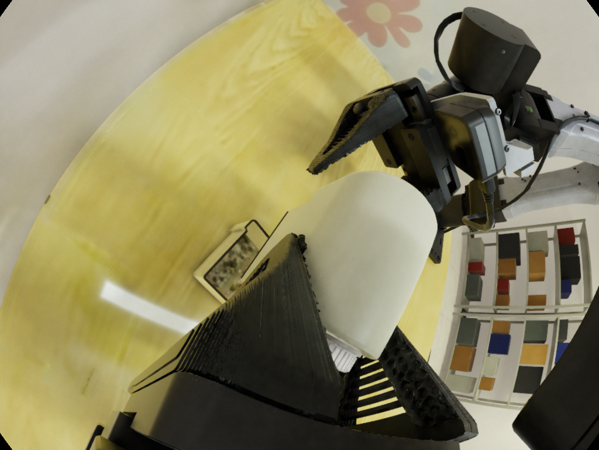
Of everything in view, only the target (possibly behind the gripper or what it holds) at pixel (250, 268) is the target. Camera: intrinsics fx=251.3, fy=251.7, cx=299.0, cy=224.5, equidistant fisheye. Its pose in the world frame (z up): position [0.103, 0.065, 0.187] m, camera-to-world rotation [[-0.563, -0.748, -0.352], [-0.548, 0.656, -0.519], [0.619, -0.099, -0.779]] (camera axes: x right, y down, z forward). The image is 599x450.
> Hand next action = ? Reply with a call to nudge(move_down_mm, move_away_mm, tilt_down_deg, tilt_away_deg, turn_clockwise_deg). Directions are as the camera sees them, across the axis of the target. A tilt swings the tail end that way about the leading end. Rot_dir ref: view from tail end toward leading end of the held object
nudge(2.7, -8.8, -1, 13, 9)
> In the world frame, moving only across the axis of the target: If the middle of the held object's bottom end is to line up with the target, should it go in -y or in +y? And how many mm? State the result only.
+y, 7.6 mm
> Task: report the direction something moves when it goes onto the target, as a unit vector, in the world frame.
[0.00, 0.00, -1.00]
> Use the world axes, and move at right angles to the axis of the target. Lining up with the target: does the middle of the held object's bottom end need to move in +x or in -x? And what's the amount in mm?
+x, 5.1 mm
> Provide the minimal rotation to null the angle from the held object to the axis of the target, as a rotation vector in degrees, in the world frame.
[9, -10, 0]
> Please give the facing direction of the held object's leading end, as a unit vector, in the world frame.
[-0.17, -0.16, -0.97]
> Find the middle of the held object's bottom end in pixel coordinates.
(296, 268)
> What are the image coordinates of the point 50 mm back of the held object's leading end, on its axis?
(347, 273)
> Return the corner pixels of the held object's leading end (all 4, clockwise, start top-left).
(288, 210), (344, 258), (305, 324), (239, 279)
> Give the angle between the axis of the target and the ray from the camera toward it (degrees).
27°
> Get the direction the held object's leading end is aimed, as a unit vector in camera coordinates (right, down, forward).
[-0.42, 0.12, 0.90]
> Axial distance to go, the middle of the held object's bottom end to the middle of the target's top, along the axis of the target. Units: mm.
41.8 mm
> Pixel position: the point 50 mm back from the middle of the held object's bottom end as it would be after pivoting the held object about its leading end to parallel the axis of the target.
(366, 271)
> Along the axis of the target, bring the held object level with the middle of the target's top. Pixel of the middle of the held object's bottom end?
(261, 266)
